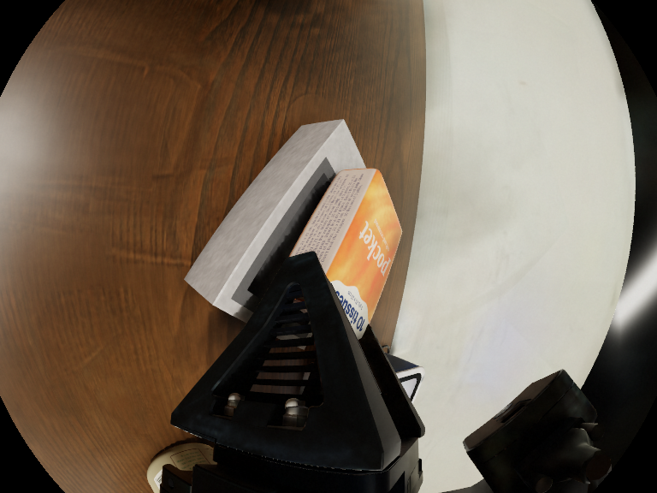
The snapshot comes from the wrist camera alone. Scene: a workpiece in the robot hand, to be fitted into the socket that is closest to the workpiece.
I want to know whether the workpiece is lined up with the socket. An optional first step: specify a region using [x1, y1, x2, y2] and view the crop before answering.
[190, 120, 500, 430]
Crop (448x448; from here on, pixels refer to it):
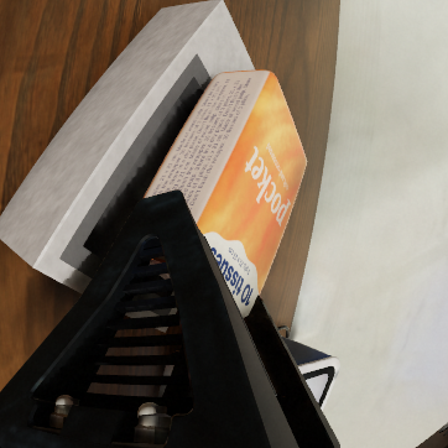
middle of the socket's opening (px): [179, 195]
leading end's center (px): [200, 190]
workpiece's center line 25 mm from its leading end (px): [260, 201]
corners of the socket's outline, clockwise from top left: [193, 75], [243, 161], [167, 300], [81, 247]
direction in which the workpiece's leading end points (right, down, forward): [-0.81, -0.13, 0.58]
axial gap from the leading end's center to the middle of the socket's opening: 9.6 mm
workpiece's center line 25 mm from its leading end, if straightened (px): [258, 205]
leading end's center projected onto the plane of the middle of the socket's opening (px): [181, 185]

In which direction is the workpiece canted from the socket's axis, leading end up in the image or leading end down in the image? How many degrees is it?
down, 4 degrees

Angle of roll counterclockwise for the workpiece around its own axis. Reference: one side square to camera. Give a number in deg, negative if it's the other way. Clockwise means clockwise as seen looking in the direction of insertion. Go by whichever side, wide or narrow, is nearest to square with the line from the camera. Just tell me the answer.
-27
